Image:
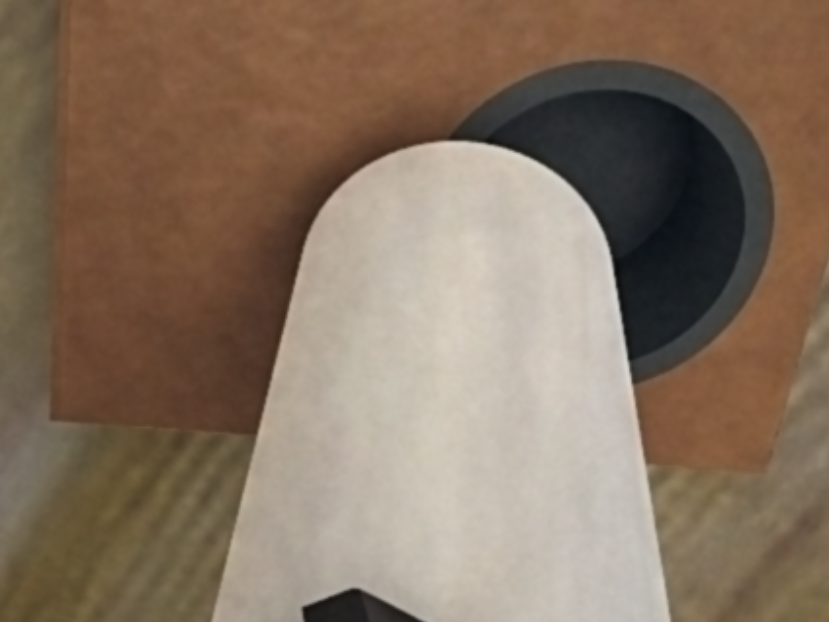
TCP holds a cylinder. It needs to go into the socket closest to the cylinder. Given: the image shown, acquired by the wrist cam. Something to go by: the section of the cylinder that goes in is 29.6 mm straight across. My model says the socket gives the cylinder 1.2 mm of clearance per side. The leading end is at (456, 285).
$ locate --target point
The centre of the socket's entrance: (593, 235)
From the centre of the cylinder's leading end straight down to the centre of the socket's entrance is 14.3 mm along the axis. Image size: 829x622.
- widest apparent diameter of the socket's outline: 309 px
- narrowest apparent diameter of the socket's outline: 272 px
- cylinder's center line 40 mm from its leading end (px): (445, 551)
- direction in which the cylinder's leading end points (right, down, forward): [0.04, -0.47, 0.88]
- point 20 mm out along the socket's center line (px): (632, 327)
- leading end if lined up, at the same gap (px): (620, 299)
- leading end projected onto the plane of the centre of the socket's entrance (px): (442, 222)
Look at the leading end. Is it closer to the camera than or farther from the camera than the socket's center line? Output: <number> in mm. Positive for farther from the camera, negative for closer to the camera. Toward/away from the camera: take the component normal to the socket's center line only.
-6.8
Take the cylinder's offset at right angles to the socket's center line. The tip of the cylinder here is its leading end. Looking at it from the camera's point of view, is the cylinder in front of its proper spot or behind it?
front
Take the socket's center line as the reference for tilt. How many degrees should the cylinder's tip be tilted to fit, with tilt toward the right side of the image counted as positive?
-7°
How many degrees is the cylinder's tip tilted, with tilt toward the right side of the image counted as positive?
7°
